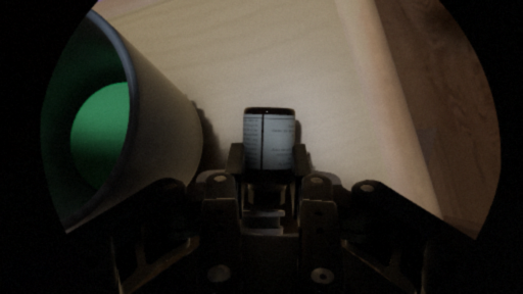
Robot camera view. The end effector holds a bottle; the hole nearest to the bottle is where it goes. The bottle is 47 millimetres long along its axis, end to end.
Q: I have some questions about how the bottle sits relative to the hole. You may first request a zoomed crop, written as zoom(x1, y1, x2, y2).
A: zoom(210, 100, 350, 240)
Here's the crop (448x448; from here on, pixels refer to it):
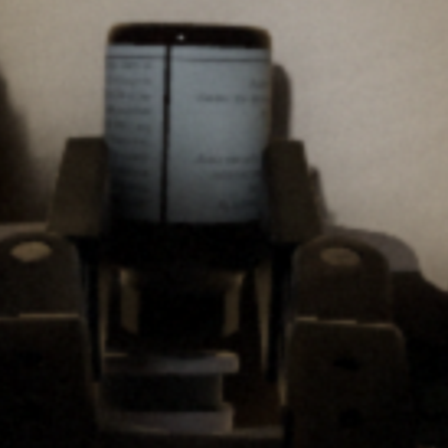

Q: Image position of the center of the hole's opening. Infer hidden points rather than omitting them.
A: x=159, y=352

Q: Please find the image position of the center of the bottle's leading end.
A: x=179, y=327

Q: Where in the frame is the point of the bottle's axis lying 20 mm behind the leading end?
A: x=183, y=201

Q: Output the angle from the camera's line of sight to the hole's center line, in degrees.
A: 87

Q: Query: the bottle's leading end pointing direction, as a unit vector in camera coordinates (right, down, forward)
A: [-0.03, 1.00, 0.07]

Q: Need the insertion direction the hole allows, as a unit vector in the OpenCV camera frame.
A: [-0.02, 0.99, -0.11]

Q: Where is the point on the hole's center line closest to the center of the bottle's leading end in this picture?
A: x=159, y=327

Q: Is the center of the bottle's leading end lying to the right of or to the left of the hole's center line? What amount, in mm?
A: 3.1 mm right

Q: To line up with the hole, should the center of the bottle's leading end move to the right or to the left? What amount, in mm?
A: 3.1 mm left

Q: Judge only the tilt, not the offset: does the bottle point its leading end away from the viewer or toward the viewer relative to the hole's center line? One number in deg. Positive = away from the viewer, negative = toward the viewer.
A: 11
